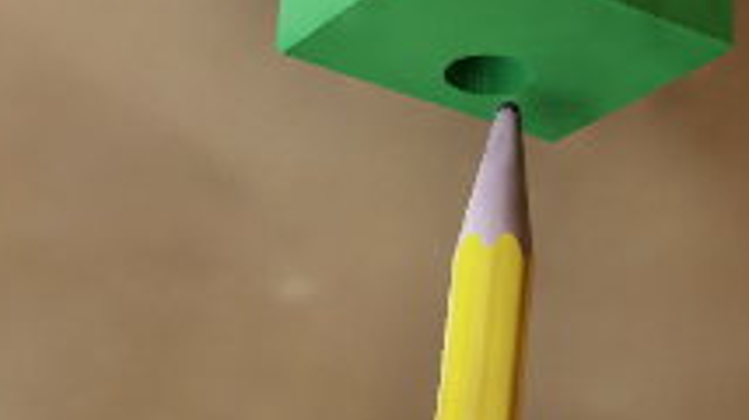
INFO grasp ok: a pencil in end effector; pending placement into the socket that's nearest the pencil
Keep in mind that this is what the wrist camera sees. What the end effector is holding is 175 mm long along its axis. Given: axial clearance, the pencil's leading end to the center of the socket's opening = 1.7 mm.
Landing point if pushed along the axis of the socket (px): (510, 85)
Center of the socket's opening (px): (489, 75)

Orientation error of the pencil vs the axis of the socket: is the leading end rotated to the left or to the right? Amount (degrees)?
Right, 4 degrees

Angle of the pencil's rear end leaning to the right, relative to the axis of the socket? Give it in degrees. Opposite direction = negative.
-4
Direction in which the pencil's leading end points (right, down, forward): [0.08, -0.86, 0.50]
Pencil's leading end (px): (510, 103)
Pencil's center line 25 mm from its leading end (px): (482, 344)

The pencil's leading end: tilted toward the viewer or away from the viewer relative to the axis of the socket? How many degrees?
Away, 9 degrees

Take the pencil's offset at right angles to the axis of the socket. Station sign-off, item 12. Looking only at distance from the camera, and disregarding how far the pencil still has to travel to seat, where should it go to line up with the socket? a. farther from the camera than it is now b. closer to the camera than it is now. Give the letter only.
b

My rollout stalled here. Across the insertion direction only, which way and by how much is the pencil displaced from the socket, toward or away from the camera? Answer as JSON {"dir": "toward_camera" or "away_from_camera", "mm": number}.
{"dir": "away_from_camera", "mm": 2}

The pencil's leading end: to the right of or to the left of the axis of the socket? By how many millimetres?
Right, 2 mm

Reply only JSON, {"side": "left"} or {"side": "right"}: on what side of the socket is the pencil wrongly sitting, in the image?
{"side": "right"}
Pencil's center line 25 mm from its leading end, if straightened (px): (499, 363)
